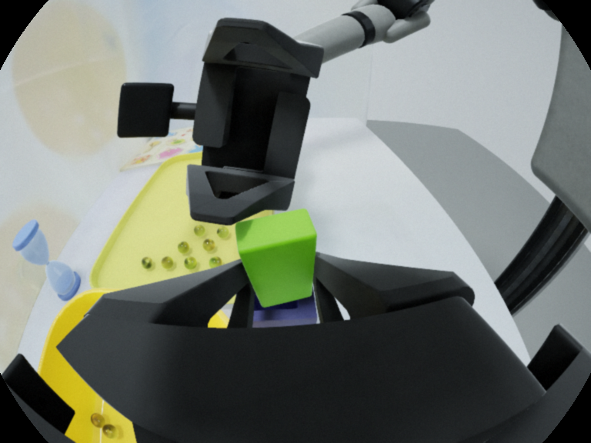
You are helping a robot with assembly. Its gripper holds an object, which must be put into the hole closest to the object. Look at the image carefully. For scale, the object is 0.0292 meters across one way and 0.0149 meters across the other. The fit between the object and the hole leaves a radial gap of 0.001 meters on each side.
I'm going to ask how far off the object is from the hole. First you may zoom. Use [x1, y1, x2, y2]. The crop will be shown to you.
[230, 200, 380, 350]
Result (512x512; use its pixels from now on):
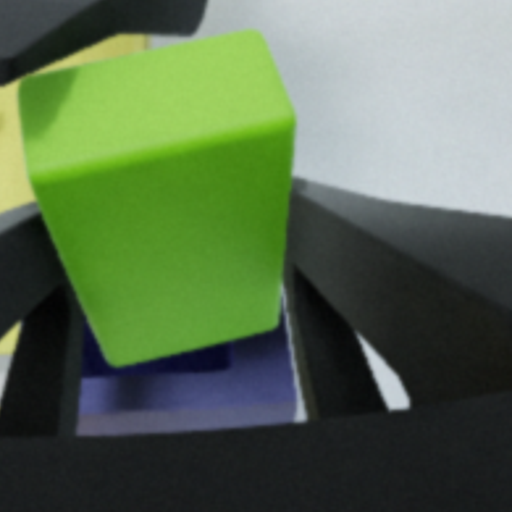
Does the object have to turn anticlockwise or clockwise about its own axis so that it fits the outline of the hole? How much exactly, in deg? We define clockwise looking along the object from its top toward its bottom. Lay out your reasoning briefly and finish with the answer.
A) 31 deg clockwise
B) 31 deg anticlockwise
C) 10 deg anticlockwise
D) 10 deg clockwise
Across its bottom, its midline runs from (101, 332) to (268, 292)
Matched to the hole, that would run from (100, 318) to (271, 306)
So it's rolled about 10° anticlockwise
Answer: D
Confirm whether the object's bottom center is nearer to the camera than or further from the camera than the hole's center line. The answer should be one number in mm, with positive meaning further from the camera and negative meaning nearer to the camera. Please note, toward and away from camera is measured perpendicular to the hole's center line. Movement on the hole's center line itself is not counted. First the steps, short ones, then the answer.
Bottom at (185, 313), hole at (145, 334)
Gap along the axis ≈ 9.5 mm
Pushed straight in, it lands at (188, 339)
Its miss has a component of 12.1 px nearer to the camera
Scale that way ≈ 4.81 px/mm
Offset = 12.1 / 4.81 = 2.5 mm
Answer: -2.5
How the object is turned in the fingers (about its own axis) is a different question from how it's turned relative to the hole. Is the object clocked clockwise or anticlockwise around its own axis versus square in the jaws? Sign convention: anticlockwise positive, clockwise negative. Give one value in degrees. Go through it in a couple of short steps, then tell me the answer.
Across its bottom, its midline runs from (101, 332) to (268, 292)
Square in the fingers, that would run from (100, 318) to (271, 306)
So it's rolled about 10° anticlockwise
Answer: 10
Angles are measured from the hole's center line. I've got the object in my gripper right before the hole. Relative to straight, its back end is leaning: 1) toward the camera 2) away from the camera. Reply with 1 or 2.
1
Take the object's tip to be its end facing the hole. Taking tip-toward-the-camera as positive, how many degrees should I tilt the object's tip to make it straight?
7 degrees
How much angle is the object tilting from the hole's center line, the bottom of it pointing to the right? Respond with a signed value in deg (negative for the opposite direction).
2
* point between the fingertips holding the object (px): (178, 227)
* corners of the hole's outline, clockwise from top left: (61, 298), (228, 290), (235, 370), (57, 378)
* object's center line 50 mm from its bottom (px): (157, 139)
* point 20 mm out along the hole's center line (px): (132, 273)
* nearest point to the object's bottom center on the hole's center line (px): (139, 307)
